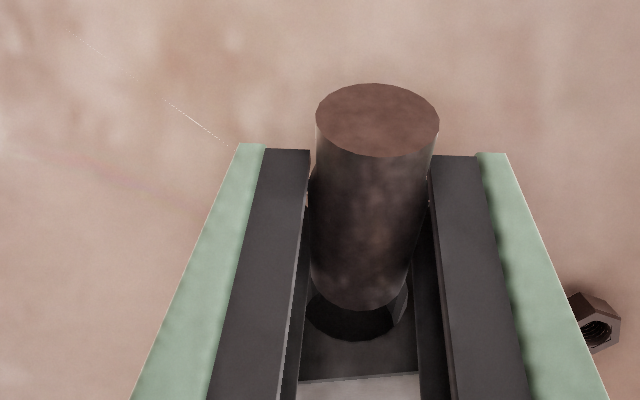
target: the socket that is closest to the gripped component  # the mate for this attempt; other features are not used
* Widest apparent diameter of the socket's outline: 112 px
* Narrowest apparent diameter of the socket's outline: 99 px
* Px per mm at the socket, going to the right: 4.8
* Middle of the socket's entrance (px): (352, 286)
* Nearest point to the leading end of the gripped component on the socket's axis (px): (352, 279)
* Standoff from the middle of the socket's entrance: 0.3 cm
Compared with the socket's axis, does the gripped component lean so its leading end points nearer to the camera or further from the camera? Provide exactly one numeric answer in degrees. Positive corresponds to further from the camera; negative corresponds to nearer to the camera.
-1
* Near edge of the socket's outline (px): (344, 341)
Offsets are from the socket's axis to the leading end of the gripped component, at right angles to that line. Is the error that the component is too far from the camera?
Yes
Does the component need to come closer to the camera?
Yes.
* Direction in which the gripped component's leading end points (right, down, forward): [0.00, 0.67, 0.74]
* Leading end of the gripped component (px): (357, 266)
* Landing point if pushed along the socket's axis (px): (356, 274)
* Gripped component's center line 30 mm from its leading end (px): (371, 159)
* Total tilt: 1 degree
